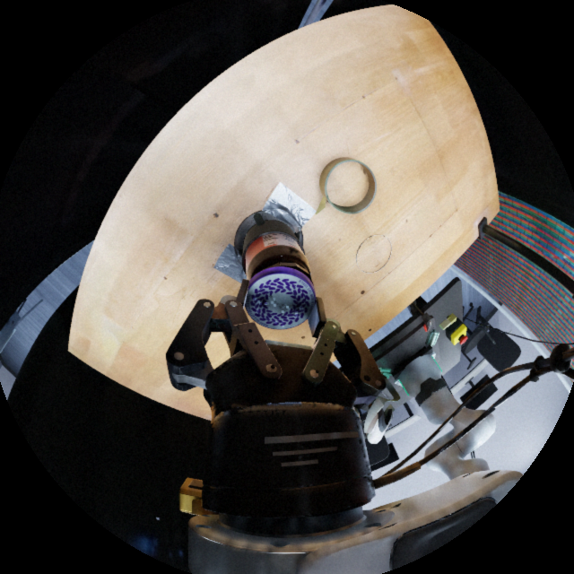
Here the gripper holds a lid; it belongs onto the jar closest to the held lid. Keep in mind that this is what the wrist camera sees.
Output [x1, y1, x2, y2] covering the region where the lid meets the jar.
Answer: [220, 210, 370, 360]
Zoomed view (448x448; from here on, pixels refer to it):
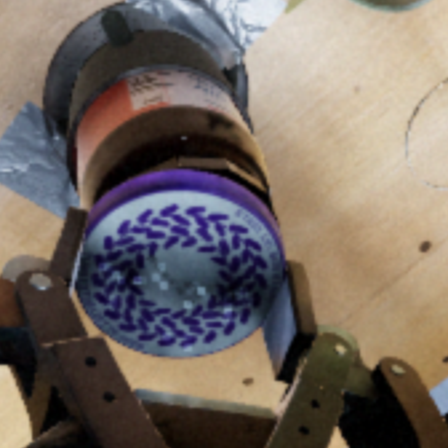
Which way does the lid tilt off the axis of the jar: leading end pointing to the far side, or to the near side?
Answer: far side
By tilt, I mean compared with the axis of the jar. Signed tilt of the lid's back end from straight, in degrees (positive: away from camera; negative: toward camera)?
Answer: -3°
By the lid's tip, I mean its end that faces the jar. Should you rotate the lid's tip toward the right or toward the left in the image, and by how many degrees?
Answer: Toward the left, 8°
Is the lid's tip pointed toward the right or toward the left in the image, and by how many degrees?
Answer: Toward the right, 8°
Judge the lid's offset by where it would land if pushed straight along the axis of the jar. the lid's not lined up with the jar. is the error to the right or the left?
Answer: to the left
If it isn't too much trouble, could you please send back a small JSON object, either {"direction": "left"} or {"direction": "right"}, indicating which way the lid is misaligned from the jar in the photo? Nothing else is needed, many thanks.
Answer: {"direction": "left"}
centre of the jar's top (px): (192, 248)
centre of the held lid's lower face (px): (179, 264)
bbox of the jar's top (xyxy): [101, 166, 280, 317]
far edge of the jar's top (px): (210, 314)
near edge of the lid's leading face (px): (152, 171)
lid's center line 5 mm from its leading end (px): (179, 273)
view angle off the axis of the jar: 36°
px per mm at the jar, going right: 3.1
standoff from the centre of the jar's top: 8.0 mm
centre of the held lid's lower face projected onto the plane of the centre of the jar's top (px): (175, 249)
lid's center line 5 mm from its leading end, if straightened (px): (181, 273)
